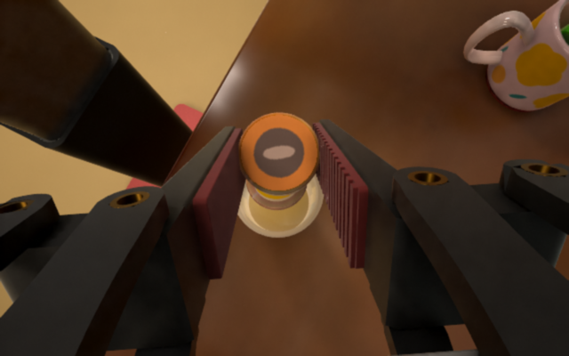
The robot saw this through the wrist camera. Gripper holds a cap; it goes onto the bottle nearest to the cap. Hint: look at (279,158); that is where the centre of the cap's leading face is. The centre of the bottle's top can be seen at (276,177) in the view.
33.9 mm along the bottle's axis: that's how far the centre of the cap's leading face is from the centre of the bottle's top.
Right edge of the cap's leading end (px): (317,158)
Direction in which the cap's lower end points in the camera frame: [0.00, 0.09, 1.00]
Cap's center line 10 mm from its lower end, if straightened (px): (279,151)
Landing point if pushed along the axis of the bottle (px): (279,173)

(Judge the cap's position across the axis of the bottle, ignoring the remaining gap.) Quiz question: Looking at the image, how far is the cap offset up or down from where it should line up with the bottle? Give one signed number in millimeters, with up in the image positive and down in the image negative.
+2.3 mm

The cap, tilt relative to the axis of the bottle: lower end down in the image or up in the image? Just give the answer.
Up

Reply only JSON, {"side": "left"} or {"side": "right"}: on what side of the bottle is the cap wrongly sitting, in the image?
{"side": "right"}

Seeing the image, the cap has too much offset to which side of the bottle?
The right
